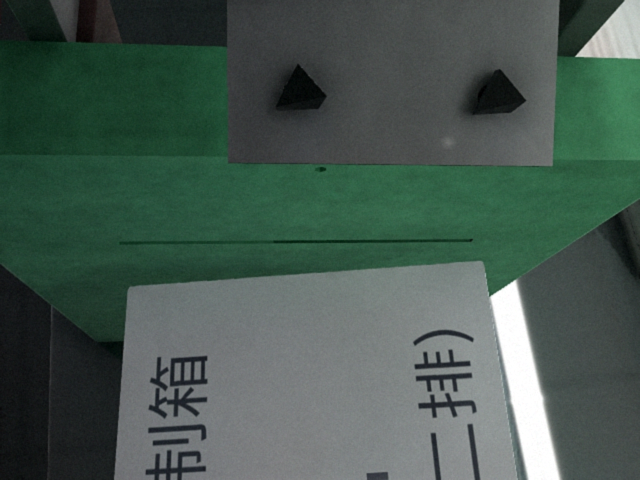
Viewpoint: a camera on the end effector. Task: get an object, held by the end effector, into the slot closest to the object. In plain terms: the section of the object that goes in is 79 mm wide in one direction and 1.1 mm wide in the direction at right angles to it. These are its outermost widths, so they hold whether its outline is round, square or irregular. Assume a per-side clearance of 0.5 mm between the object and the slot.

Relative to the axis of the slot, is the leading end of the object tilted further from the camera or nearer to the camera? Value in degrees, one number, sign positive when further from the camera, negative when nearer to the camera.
4.7
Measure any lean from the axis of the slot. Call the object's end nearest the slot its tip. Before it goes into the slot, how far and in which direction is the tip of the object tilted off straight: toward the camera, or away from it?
4.7° away from the camera
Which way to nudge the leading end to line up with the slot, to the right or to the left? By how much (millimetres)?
0.3 mm left
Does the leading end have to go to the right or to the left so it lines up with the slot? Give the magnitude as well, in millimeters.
0.3 mm left
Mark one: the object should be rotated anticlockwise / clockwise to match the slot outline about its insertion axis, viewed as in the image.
clockwise
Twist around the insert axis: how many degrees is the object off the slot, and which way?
10.5°, counterclockwise
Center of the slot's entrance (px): (300, 241)
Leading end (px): (303, 273)
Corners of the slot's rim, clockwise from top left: (116, 241), (473, 239), (470, 242), (118, 244)
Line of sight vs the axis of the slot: 71.8 deg
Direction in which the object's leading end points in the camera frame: [-0.05, -0.92, 0.39]
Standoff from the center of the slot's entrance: 7.3 mm
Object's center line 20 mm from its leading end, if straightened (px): (306, 364)
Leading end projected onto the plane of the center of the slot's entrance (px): (302, 241)
